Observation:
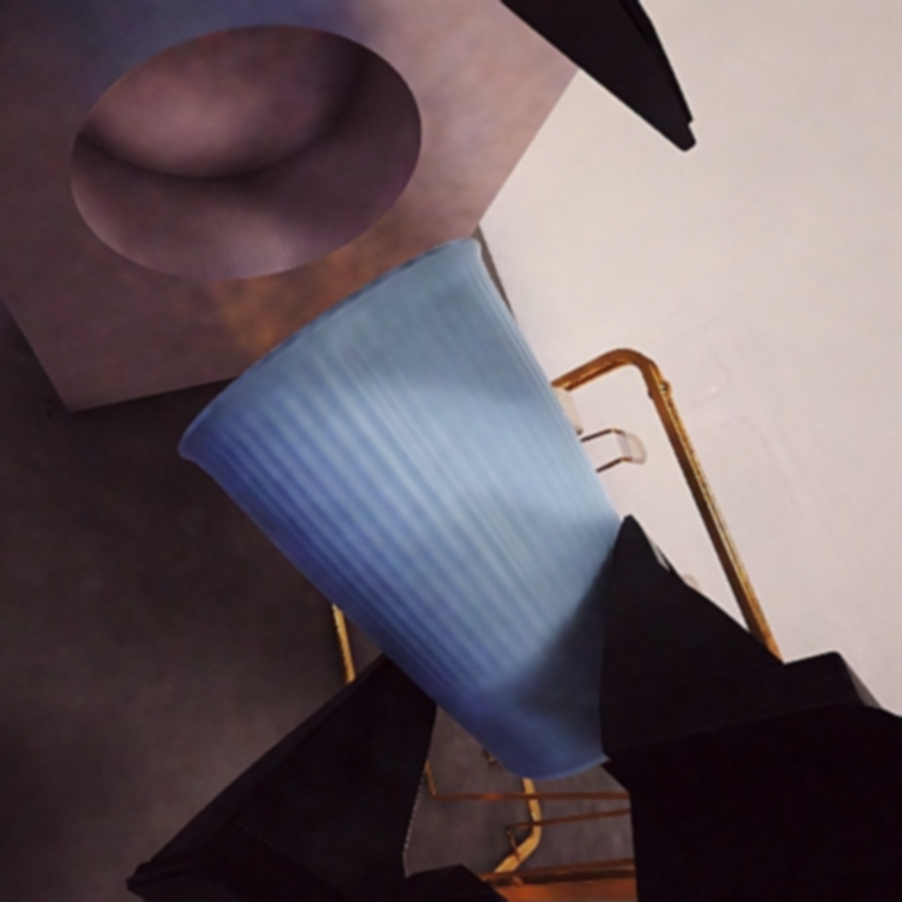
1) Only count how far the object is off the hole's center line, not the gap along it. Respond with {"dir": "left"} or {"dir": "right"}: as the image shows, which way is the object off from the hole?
{"dir": "right"}
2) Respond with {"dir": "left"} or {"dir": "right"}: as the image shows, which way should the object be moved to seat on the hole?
{"dir": "left"}
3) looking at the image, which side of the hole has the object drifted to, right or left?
right
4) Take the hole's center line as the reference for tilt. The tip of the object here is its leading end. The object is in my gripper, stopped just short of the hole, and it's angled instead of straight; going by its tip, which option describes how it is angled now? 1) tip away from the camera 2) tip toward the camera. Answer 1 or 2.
2
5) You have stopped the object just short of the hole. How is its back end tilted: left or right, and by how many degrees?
Right, 15.3°
